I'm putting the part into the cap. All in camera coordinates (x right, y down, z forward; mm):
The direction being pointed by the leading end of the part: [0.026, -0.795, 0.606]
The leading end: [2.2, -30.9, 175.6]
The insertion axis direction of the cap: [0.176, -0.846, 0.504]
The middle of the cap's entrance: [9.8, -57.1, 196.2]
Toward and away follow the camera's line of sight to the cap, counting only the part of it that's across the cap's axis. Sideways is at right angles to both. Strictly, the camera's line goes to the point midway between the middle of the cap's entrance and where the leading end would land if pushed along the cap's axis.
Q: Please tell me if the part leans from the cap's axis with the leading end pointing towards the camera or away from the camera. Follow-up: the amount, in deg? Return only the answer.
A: 8° away
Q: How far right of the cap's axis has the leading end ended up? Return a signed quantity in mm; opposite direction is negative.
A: -2.2
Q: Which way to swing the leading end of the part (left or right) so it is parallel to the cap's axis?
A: Right
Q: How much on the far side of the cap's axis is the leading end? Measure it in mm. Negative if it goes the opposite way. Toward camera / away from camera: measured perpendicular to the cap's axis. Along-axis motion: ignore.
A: -4.0
